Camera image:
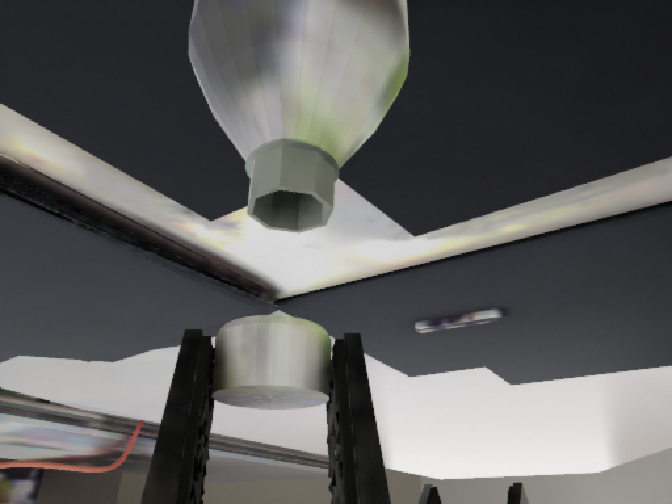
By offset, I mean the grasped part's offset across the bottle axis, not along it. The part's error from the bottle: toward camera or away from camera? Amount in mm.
Away from camera, 7.8 mm.
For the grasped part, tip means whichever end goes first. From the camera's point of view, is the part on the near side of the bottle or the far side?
The far side.
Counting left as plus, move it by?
-1.8 mm
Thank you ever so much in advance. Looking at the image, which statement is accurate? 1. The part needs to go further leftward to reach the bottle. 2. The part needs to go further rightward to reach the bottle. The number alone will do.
2
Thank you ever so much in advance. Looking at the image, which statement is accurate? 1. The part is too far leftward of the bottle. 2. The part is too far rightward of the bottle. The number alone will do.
1
